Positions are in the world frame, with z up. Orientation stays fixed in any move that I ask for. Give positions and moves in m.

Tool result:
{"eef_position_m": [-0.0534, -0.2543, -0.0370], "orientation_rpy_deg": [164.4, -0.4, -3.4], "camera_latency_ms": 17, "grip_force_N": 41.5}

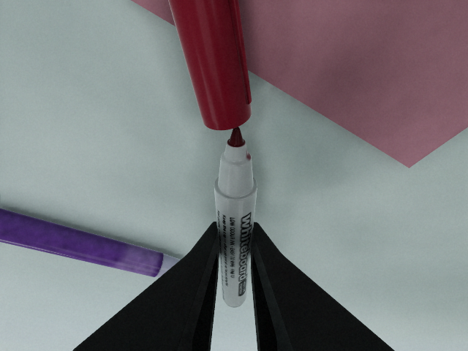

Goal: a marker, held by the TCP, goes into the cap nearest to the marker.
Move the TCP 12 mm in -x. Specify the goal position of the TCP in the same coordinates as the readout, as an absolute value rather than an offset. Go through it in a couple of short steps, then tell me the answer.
Now at [-0.0534, -0.2543, -0.0370]
Move by [-0.0120, 0.0000, 0.0000]
x: -0.0534 - 0.0120 = -0.0654
y: -0.2543 + 0.0000 = -0.2543
z: -0.0370 + 0.0000 = -0.0370
Final answer: [-0.0654, -0.2543, -0.0370]

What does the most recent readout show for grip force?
41.5 N
